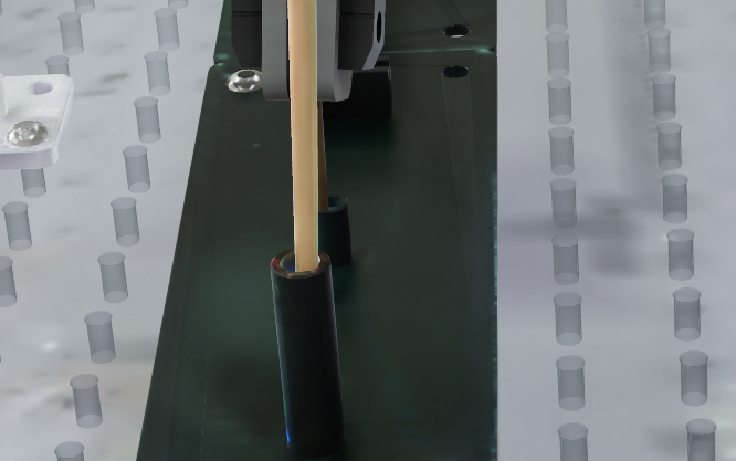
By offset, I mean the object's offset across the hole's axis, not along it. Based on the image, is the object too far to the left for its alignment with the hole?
Yes
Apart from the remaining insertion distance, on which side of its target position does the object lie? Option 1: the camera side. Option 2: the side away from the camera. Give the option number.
1
